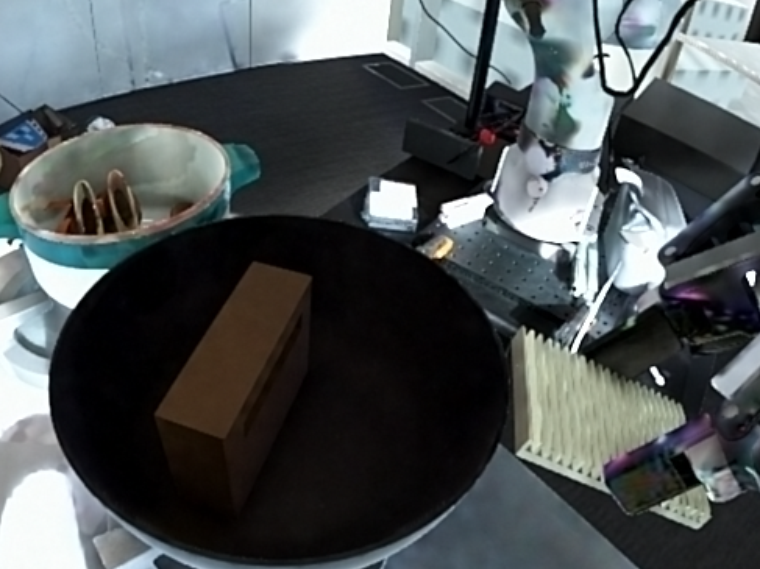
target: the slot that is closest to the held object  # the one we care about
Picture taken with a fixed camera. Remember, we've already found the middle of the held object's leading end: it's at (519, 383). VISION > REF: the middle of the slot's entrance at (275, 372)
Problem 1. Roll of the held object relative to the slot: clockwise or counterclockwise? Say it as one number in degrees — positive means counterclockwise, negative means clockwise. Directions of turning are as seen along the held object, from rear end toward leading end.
-10
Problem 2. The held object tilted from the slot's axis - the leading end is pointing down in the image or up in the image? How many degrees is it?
Up, 6°
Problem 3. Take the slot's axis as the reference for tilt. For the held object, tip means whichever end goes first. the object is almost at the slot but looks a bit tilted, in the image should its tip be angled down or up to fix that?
its tip should be angled down.
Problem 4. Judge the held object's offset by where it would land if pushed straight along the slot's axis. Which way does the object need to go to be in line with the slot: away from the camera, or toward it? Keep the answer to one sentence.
It needs to go away from the camera.
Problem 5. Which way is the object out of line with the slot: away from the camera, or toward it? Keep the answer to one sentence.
It is out of line toward the camera.
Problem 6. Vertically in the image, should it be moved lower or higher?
Lower
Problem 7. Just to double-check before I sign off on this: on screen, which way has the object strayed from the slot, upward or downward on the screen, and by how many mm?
Upward, 20.4 mm
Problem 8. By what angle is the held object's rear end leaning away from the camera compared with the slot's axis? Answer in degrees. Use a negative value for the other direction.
13
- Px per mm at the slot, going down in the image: 2.6
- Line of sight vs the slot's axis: 76°
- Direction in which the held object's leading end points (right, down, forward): [-0.92, -0.38, -0.03]
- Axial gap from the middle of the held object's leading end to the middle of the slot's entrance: 0.0862 m
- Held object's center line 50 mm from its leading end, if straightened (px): (655, 425)
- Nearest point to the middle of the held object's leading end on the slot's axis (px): (493, 437)
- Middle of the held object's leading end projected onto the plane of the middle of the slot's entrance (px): (272, 312)
